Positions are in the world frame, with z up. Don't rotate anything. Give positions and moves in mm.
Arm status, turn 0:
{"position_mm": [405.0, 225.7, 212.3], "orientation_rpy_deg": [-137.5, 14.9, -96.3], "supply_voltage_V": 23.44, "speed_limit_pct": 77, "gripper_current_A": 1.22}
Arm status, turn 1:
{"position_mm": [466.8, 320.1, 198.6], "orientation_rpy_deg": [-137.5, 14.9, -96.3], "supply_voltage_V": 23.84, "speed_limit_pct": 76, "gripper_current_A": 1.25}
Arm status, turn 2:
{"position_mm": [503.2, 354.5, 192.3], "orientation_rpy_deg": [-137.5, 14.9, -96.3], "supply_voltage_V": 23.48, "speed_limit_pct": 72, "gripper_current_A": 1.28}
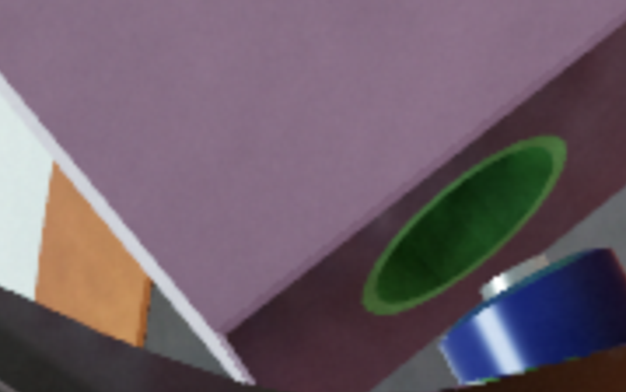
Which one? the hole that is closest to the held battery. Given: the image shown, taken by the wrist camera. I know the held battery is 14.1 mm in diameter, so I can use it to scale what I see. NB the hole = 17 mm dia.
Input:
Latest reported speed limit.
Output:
72%
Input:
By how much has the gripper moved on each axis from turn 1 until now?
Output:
[36.4, 34.4, -6.3]
